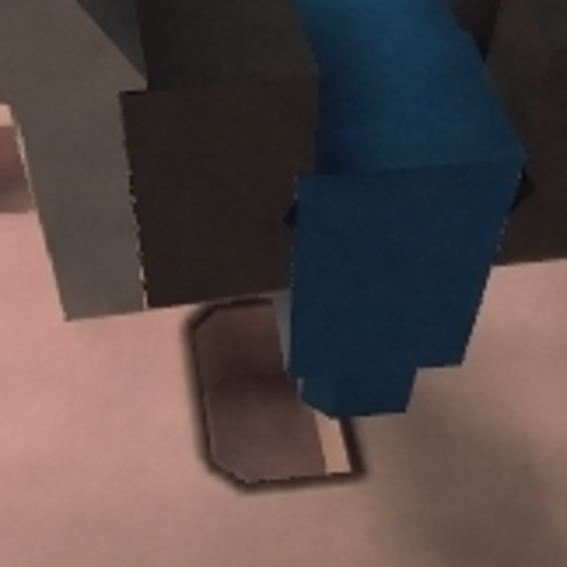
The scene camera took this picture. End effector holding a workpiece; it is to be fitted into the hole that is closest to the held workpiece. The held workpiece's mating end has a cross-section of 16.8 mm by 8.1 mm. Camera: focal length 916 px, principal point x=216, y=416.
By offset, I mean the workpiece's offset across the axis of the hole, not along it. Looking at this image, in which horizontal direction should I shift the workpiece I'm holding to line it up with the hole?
To the left.
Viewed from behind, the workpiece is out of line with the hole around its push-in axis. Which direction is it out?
Clockwise
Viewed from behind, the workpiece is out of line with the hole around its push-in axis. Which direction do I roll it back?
Counterclockwise
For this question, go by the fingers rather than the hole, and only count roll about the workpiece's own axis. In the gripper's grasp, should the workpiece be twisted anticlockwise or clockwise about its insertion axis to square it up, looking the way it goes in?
Anticlockwise
